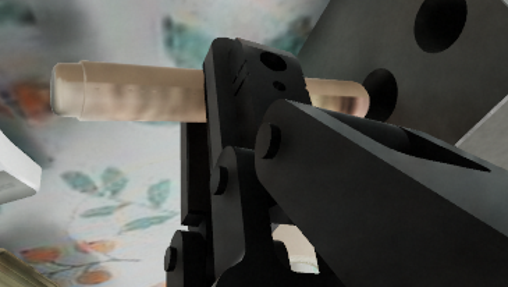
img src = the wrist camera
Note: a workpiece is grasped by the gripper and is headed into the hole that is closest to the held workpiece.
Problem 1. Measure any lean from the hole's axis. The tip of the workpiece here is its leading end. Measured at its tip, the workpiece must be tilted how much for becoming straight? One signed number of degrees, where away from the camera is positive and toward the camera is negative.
-6°

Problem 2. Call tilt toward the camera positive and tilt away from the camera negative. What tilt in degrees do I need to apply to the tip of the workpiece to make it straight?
+6°

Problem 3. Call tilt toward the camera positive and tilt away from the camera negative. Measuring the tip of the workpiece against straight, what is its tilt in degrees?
-6°

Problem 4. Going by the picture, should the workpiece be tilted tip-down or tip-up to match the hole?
tip-down

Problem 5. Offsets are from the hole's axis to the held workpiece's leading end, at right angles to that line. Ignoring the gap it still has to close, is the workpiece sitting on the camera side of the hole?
No

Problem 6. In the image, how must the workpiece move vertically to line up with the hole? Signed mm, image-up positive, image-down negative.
+3 mm

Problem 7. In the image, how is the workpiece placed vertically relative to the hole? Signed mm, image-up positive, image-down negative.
-3 mm

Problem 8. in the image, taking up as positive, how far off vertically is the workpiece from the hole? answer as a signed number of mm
-3 mm
